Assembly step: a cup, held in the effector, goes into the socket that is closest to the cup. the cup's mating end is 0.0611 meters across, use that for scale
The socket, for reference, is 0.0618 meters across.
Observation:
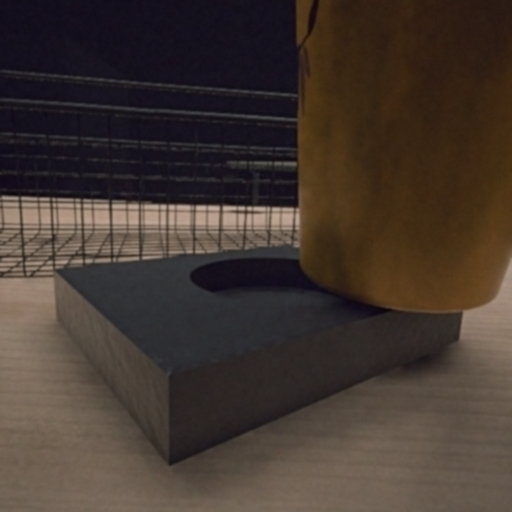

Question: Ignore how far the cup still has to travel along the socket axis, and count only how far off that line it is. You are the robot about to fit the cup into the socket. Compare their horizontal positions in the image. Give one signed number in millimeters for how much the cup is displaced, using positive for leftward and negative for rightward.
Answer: -37 mm

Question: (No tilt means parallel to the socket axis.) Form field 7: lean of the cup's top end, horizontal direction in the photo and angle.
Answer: Right, 2°

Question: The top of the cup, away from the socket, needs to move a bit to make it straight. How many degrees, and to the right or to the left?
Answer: 2° to the left

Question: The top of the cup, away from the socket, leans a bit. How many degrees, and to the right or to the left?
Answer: 2° to the right

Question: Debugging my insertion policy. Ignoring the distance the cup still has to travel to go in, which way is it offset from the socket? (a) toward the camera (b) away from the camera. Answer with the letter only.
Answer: a

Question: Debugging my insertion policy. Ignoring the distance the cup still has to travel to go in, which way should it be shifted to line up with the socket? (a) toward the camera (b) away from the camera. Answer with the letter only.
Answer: b

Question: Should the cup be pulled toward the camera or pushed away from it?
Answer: pushed

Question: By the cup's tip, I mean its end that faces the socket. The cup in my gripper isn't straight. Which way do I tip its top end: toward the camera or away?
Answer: Away from the camera.

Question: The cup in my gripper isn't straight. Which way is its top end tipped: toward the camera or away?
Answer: Toward the camera.
